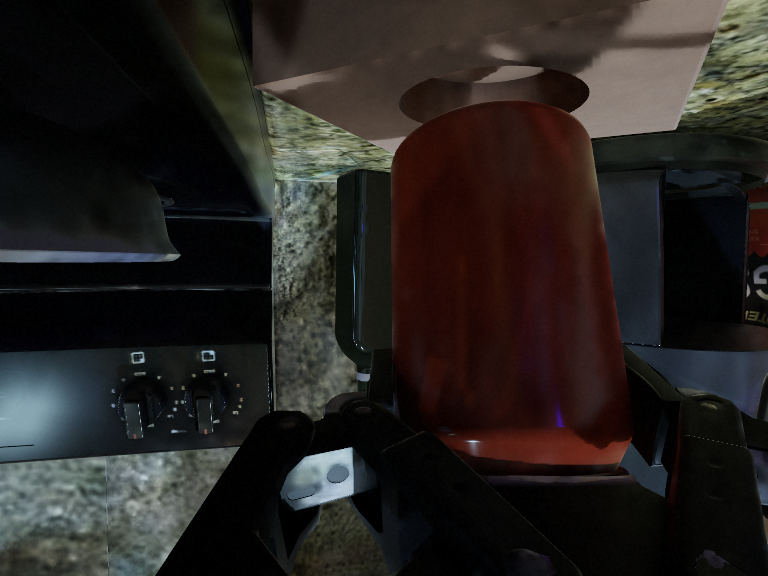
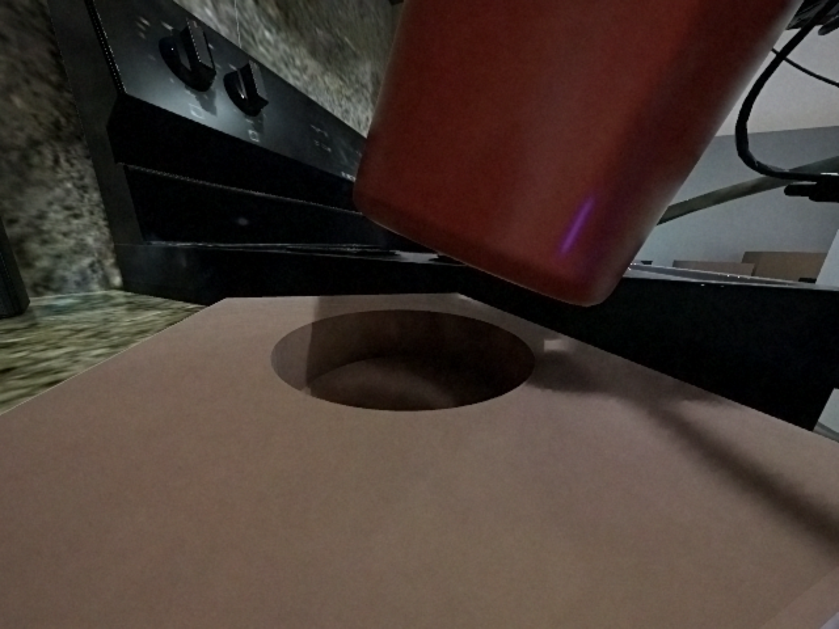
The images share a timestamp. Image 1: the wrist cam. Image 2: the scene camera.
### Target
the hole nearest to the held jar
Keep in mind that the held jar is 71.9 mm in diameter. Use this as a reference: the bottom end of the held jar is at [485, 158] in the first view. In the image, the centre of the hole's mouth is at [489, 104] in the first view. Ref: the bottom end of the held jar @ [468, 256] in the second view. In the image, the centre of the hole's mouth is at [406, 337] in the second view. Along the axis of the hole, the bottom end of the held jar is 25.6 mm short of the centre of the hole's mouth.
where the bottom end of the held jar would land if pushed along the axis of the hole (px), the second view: [461, 337]
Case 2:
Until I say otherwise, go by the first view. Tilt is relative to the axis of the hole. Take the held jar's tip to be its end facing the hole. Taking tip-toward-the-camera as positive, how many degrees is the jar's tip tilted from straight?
-19 degrees
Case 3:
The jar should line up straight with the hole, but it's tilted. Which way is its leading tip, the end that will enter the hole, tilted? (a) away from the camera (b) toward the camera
a
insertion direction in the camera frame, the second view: [-0.04, 0.97, 0.25]
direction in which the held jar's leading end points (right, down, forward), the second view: [-0.36, 0.88, 0.31]
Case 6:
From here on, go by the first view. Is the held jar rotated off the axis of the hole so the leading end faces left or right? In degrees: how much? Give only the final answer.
left, 5°
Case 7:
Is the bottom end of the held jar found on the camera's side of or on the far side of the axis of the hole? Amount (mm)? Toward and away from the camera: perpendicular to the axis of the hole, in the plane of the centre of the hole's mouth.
camera's side, 18 mm
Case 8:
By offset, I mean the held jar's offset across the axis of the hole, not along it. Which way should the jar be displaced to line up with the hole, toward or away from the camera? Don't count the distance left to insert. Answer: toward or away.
away
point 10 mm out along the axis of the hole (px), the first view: [489, 129]
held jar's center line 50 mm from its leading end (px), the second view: [557, 57]
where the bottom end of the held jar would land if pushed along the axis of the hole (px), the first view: [488, 88]
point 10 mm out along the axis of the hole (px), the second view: [407, 307]
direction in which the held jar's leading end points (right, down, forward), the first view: [0.00, -0.96, 0.28]
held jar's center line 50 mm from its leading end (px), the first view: [495, 285]
